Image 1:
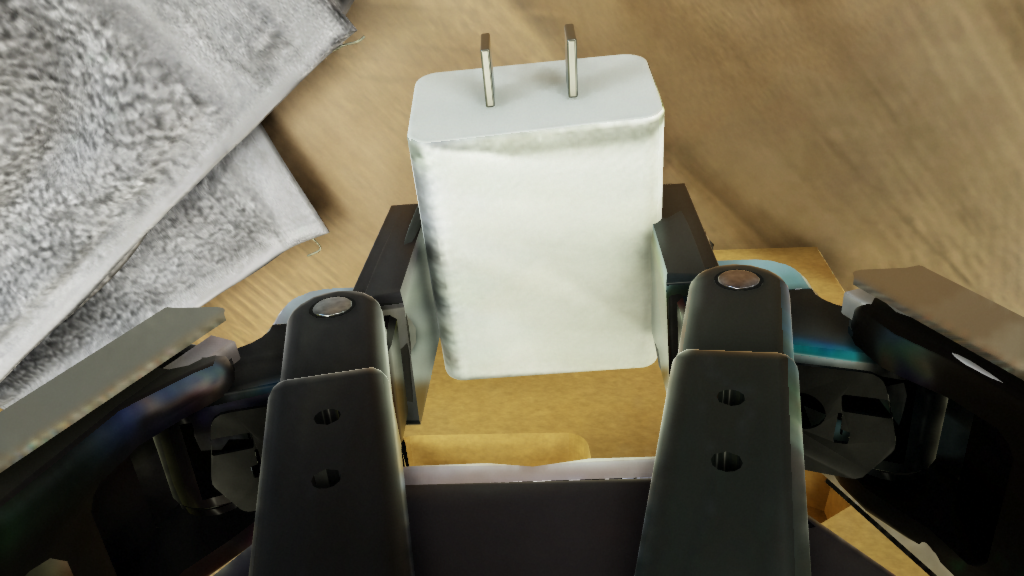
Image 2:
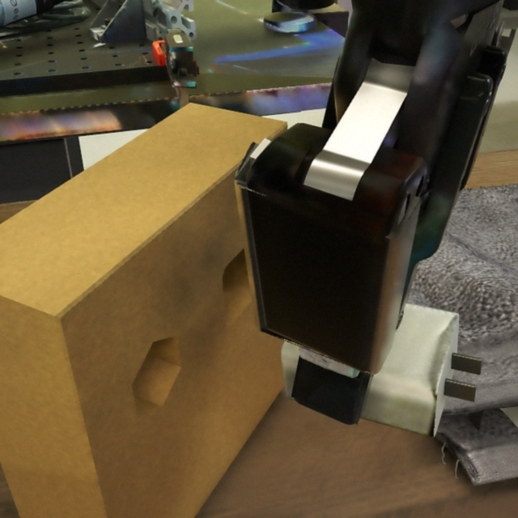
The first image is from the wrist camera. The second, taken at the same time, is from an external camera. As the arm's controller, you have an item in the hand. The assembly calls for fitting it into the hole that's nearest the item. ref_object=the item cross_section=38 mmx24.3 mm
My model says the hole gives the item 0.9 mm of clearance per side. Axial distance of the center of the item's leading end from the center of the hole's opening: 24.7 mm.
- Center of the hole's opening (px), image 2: (252,271)
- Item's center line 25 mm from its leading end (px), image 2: (373,357)
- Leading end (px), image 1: (548,333)
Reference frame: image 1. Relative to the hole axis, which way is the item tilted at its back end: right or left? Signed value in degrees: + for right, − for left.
-4
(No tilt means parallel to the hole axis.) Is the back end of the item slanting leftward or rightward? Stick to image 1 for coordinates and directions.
It slants leftward.
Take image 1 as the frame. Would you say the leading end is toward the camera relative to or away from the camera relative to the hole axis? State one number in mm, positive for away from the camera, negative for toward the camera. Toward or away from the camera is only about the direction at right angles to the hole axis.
13.3
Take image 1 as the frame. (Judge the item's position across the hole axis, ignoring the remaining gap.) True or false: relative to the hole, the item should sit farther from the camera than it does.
False
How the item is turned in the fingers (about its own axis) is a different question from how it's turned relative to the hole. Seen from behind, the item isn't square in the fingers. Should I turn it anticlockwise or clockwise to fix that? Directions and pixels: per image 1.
clockwise
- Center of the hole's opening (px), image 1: (491,481)
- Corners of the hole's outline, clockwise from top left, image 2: (277,213), (277,271), (225,332), (221,270)
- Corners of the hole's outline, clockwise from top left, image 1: (394,436), (589,429), (603,532), (378,540)
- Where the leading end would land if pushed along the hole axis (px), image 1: (549,430)
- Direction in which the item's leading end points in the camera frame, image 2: [-0.91, -0.16, 0.39]
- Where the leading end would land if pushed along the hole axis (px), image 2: (237,319)
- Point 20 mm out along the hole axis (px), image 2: (304,286)
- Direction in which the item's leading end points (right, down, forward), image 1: [0.09, 0.78, 0.62]
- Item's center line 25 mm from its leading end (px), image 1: (539,222)
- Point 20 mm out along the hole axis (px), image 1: (486,401)
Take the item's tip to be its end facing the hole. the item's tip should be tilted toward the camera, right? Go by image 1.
yes
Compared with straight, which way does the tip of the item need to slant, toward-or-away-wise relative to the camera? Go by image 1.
Toward the camera
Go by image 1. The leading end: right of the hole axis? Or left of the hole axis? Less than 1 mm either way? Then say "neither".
Right
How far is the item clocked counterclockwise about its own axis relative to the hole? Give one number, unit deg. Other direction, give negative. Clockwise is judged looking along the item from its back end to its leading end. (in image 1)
-1
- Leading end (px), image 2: (301,341)
